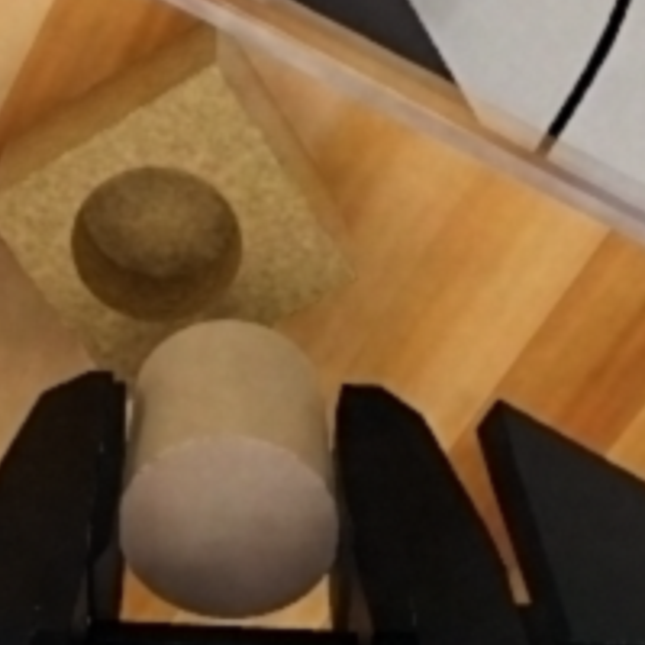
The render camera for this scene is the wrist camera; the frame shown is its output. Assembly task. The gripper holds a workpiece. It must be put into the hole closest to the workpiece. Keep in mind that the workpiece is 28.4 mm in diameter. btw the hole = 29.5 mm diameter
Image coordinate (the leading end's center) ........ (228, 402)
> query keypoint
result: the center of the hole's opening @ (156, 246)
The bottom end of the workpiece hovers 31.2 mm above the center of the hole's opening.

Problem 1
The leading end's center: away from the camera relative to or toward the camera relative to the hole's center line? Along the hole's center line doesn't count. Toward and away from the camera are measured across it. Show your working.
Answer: Leading end at (228, 402), hole at (156, 246)
Gap along the axis ≈ 31.2 mm
Pushed straight in, it lands at (227, 304)
Its miss has a component of 54.1 px away from the camera
Scale that way ≈ 5.18 px/mm
Offset = 54.1 / 5.18 = 10.4 mm
Final answer: Away
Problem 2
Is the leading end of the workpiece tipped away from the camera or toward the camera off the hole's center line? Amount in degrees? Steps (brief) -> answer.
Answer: If it were straight, the workpiece would be seen about 33° from end-on
It's seen about 33° from end-on
Its rear end leans 33 - 33 = 0°
Final answer: 0 degrees
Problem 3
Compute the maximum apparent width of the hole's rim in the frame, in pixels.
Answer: 172
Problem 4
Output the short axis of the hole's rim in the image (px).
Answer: 154
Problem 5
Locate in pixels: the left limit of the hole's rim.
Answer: (70, 241)
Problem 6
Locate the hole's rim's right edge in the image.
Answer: (242, 250)
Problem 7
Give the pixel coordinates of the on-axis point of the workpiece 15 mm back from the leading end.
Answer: (228, 462)
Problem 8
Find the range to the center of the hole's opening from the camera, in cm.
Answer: 20.4 cm
